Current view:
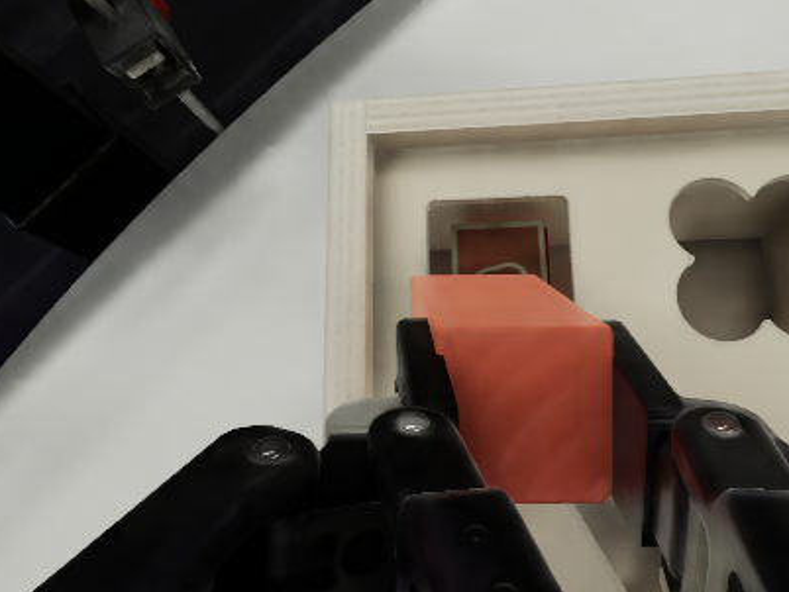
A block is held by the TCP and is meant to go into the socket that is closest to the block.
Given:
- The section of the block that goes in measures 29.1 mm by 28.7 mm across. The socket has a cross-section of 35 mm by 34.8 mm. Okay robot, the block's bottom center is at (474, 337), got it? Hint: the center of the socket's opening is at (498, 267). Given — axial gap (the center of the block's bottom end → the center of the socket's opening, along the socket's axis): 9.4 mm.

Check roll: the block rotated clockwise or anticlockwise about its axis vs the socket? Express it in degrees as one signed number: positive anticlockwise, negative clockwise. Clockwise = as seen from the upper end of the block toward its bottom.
-0.1
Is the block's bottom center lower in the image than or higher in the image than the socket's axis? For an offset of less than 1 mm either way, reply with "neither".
Lower
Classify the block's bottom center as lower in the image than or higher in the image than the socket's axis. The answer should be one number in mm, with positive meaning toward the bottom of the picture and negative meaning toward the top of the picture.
17.8
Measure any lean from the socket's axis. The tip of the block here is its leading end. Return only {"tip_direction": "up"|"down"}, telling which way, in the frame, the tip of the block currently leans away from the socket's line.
{"tip_direction": "up"}
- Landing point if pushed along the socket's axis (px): (476, 342)
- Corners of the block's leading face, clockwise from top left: (409, 275), (536, 272), (538, 399), (412, 402)
